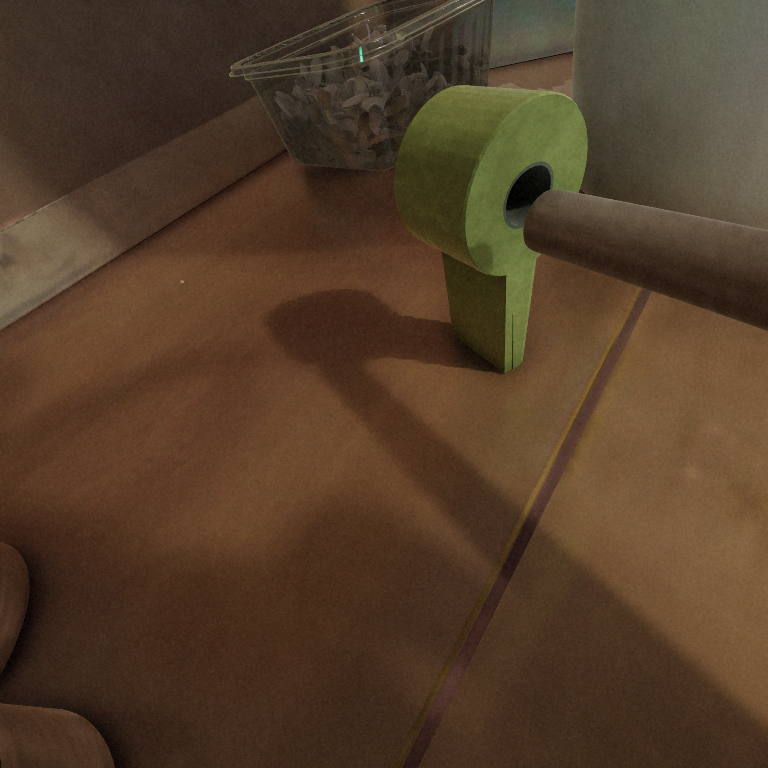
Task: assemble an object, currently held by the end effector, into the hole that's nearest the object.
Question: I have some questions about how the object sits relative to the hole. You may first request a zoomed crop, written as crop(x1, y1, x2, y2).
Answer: crop(290, 10, 670, 390)
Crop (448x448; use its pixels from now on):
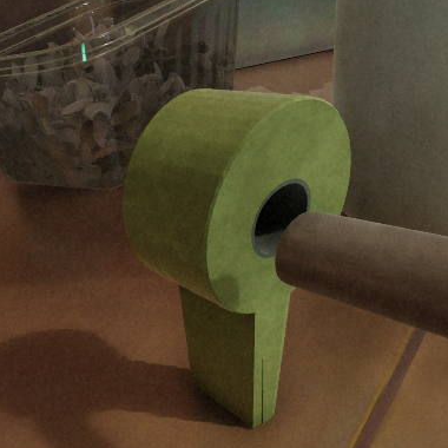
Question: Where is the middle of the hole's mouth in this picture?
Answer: (281, 219)
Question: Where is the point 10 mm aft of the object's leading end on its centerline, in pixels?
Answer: (344, 260)
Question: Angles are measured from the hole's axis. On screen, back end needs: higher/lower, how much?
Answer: Lower, 3°
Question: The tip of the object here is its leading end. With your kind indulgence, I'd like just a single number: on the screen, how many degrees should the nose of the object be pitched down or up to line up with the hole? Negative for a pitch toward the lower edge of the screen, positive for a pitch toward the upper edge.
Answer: +3°
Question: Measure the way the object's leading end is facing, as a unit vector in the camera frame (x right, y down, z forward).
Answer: [-0.58, -0.50, 0.65]
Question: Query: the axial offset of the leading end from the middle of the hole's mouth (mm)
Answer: 10.4 mm
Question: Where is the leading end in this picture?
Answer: (290, 245)
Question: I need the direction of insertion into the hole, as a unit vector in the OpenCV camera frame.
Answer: [-0.53, -0.55, 0.65]
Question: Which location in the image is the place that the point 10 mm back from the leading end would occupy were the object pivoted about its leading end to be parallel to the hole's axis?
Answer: (341, 263)
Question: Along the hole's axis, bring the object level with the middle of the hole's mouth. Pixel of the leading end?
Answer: (245, 230)
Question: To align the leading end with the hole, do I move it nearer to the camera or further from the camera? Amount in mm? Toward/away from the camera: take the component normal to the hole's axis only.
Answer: further, 8.6 mm
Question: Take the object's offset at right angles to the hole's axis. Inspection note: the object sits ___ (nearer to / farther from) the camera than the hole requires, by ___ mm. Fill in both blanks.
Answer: Nearer to, 8.6 mm
